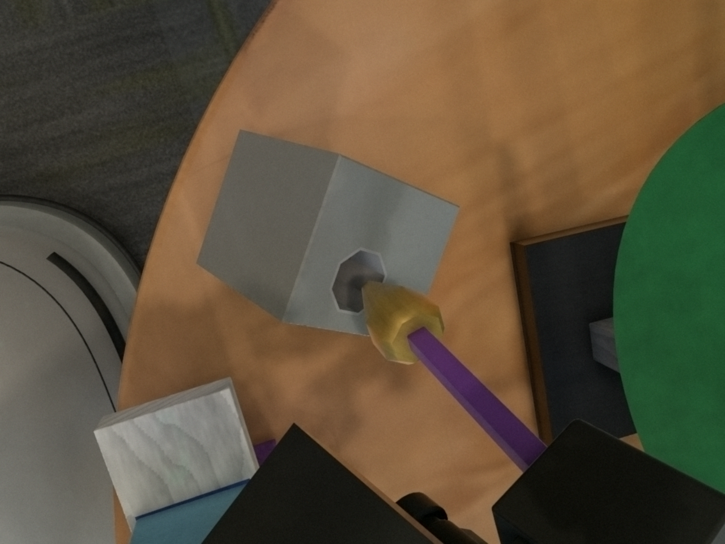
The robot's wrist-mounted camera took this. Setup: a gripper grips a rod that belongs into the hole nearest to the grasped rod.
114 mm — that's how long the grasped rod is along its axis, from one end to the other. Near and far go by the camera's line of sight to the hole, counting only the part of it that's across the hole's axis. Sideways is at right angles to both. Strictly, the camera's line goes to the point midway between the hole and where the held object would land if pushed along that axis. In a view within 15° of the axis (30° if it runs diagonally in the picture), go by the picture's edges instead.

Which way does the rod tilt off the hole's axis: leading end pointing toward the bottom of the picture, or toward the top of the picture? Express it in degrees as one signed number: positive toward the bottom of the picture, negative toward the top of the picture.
-12

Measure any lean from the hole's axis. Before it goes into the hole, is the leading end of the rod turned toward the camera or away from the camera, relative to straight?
away

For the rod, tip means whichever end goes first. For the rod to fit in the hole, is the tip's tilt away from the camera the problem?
Yes

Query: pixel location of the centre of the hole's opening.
(359, 282)

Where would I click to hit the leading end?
(368, 287)

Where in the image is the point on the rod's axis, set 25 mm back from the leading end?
(426, 347)

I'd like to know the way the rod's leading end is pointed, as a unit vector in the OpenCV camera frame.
[-0.41, -0.41, 0.81]

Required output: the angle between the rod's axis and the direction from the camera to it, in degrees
37

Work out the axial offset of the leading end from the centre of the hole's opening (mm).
2.7

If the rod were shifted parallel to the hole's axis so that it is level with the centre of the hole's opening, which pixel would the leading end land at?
(360, 283)

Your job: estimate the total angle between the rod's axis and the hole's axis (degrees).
15
